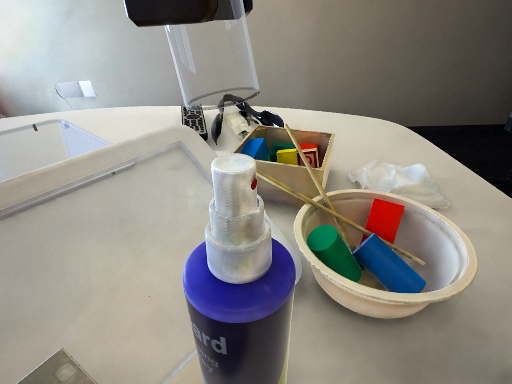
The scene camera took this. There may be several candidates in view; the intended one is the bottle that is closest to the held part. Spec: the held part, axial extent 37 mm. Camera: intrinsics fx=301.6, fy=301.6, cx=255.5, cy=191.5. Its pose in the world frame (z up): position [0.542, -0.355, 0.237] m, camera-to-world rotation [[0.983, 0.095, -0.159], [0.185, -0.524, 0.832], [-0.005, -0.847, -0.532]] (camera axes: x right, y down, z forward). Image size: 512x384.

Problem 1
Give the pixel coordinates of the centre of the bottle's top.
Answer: (233, 161)

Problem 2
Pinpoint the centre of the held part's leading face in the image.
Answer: (222, 99)

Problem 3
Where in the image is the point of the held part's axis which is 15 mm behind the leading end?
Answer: (210, 45)

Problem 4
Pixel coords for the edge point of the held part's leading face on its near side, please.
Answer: (222, 107)

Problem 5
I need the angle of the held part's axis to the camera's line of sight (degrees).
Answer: 79

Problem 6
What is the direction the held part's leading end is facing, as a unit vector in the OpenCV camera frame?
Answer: [0.17, 0.86, 0.49]

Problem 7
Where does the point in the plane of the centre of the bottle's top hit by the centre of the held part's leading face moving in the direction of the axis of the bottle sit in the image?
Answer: (227, 166)

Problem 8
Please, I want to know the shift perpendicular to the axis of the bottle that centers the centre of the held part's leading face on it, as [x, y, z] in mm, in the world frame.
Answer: [1.3, 4.0, 0.0]

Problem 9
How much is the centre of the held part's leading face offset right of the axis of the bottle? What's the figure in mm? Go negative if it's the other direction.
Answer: -2.4

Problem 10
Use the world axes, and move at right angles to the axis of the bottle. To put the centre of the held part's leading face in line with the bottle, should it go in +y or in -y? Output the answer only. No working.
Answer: +y

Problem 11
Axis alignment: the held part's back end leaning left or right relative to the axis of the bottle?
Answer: left

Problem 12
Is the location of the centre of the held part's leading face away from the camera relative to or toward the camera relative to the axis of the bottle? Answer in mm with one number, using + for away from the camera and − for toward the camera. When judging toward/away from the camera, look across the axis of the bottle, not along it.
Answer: -3.4

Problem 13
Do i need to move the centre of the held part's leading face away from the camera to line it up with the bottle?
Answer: yes

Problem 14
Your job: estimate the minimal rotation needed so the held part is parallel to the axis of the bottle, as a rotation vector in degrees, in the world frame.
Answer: [1, 10, 0]

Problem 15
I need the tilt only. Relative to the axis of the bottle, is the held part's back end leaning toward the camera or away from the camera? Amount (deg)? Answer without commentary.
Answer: 3° away

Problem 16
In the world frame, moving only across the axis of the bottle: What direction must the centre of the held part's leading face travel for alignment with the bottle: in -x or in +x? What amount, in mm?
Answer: 1.3 mm +x
